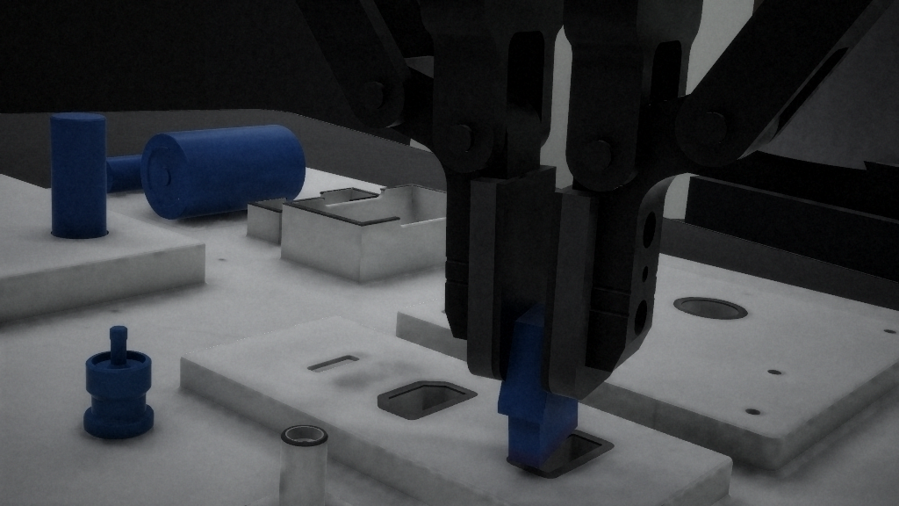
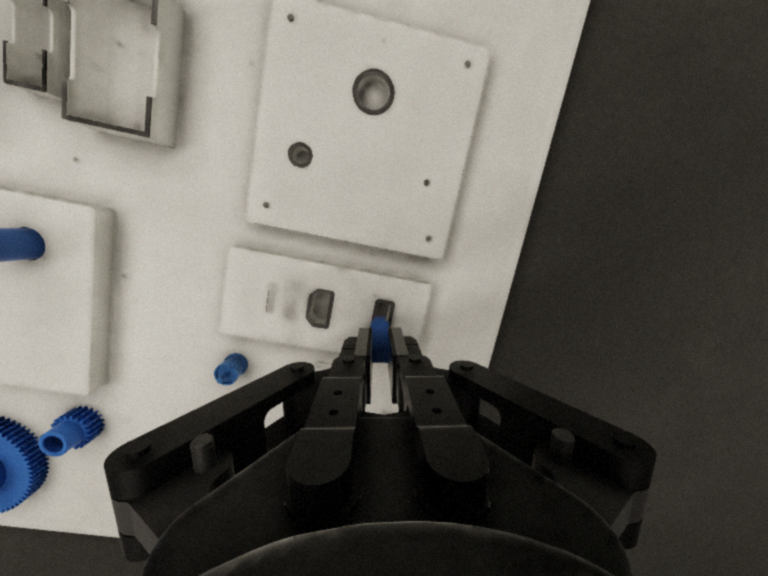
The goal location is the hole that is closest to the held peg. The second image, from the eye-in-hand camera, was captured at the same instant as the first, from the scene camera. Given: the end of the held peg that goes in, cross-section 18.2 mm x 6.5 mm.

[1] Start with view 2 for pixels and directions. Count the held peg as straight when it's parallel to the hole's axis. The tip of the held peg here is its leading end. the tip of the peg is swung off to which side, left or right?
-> right

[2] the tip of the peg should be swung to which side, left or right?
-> left

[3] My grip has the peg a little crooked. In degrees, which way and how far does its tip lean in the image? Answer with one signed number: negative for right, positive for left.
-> -3°

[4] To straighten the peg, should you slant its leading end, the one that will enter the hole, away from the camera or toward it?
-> away

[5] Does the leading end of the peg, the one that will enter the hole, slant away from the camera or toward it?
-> toward

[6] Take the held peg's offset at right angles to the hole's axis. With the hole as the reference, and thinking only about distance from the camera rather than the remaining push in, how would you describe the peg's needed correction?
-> Closer to the camera

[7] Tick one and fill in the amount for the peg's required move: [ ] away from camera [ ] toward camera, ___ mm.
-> Toward camera, 5 mm

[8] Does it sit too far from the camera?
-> Yes.

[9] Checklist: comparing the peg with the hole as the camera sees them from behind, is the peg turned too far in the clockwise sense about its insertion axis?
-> No

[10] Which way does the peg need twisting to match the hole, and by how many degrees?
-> Clockwise, 11°

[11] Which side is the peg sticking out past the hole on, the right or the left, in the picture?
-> left

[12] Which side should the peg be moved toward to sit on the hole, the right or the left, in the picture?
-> right

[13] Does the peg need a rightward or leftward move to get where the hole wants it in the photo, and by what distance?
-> Rightward, 2 mm
